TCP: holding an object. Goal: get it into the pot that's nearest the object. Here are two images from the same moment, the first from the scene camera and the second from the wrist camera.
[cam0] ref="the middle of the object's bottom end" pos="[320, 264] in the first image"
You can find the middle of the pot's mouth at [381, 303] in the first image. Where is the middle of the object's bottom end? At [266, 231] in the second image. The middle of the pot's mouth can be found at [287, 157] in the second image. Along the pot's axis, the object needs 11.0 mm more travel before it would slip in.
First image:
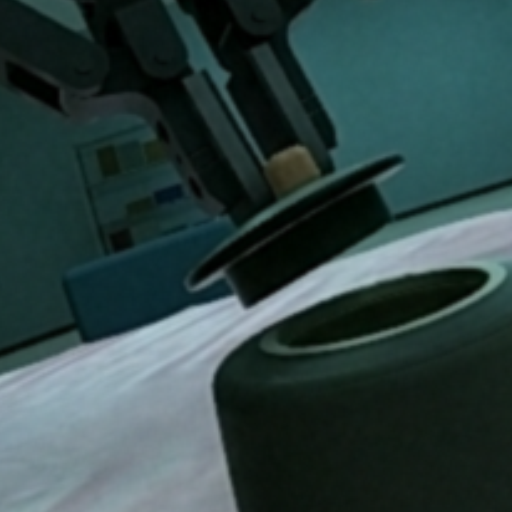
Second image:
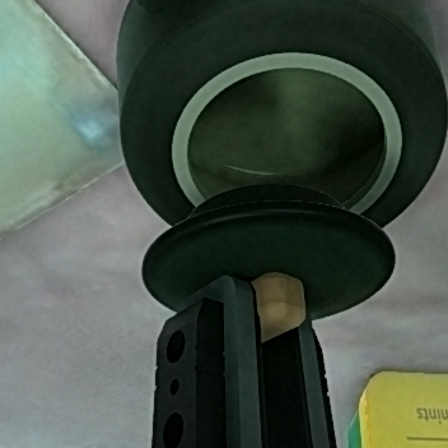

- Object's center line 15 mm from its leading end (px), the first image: [288, 210]
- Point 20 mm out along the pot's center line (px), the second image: [295, 211]
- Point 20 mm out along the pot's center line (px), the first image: [355, 218]

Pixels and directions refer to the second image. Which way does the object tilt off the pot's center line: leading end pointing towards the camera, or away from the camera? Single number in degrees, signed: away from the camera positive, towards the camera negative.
-15.1

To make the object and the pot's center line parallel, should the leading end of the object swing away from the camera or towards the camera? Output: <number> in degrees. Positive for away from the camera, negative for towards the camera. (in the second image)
15.1
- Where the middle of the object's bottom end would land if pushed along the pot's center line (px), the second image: [264, 202]

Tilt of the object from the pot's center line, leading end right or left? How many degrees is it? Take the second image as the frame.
1.1° right
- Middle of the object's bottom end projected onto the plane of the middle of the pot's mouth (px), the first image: [333, 308]

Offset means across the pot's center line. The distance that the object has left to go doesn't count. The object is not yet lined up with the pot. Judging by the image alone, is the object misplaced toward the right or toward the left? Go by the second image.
Toward the left

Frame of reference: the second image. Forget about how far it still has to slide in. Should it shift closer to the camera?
Yes

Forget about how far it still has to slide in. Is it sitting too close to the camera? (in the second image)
No
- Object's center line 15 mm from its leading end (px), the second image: [270, 286]
